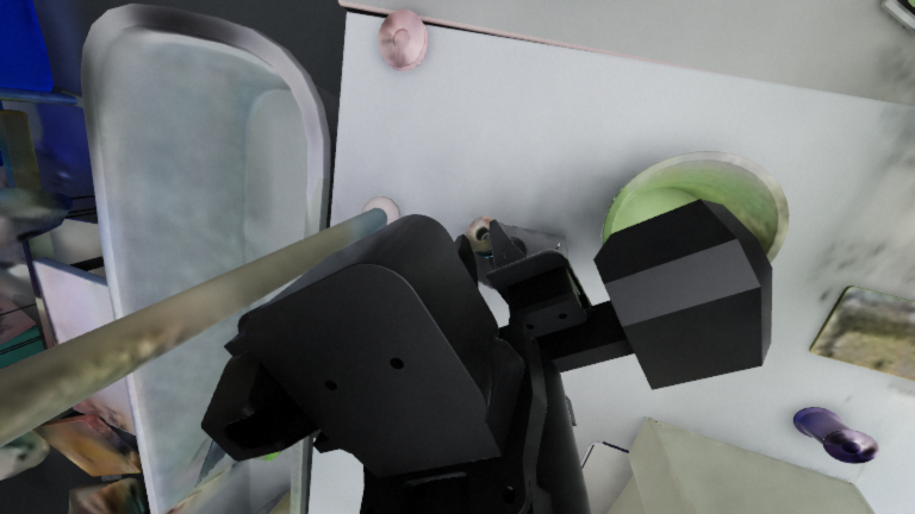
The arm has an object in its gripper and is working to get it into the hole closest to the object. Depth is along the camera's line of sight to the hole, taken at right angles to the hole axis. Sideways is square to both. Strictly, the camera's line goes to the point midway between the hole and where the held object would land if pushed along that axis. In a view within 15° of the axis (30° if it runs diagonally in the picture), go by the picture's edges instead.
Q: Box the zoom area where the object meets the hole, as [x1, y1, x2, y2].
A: [440, 190, 560, 310]
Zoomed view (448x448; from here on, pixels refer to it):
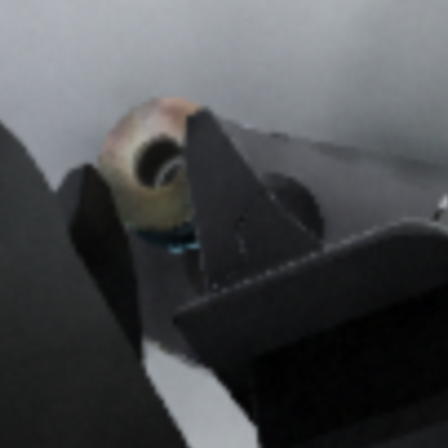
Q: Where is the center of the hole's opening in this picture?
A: x=250, y=240
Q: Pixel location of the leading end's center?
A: x=184, y=186
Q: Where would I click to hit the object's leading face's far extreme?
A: x=141, y=150
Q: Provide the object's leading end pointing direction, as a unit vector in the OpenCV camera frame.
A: [0.52, 0.24, 0.82]
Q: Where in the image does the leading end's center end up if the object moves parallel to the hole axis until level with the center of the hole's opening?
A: x=193, y=193
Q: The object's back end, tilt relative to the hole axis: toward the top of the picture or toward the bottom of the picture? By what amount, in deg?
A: 4° down
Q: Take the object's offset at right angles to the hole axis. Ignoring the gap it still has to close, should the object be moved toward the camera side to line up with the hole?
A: Yes
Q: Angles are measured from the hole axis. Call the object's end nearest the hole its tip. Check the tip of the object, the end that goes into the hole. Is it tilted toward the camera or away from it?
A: Away from it
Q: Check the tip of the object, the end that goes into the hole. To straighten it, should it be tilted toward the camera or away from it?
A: Toward the camera
